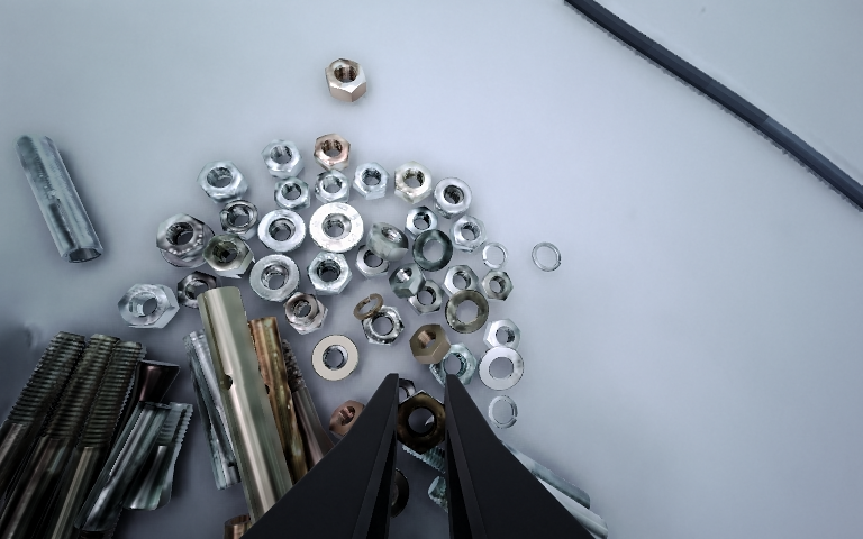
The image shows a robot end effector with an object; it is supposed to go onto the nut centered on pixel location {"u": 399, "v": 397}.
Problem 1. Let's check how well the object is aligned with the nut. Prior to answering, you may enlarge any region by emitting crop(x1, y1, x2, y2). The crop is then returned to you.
crop(370, 350, 520, 500)
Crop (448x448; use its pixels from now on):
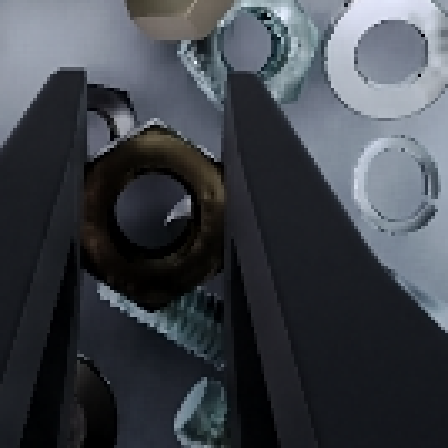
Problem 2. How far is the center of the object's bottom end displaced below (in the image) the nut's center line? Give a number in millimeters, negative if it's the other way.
+5
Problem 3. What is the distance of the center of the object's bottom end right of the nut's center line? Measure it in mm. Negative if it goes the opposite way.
+6
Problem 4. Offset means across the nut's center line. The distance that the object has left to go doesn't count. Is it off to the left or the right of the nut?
right
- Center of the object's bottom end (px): [152, 206]
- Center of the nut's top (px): [87, 140]
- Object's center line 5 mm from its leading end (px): [153, 213]
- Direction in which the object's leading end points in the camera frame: [-0.04, 0.26, 0.96]
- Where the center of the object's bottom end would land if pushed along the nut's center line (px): [134, 188]
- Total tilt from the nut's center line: 7°
